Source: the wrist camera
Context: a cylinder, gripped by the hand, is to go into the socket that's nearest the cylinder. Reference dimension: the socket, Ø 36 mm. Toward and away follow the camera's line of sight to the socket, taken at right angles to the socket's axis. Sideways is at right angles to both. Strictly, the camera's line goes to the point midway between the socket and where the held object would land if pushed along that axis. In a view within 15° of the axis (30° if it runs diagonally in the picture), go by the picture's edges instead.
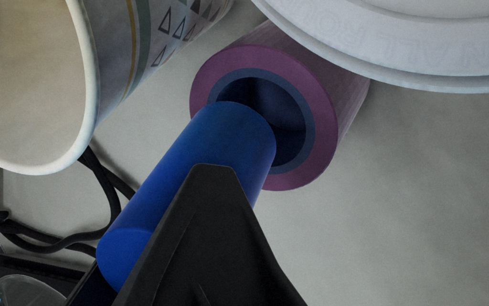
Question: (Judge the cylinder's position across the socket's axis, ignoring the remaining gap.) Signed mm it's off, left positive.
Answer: 2.5 mm
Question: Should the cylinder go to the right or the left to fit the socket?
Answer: It should go to the right.
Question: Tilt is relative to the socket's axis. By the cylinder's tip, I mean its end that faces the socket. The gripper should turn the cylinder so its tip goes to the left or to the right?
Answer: So the tip goes to the right.
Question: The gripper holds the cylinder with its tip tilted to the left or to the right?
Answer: The tip is tilted to the left.
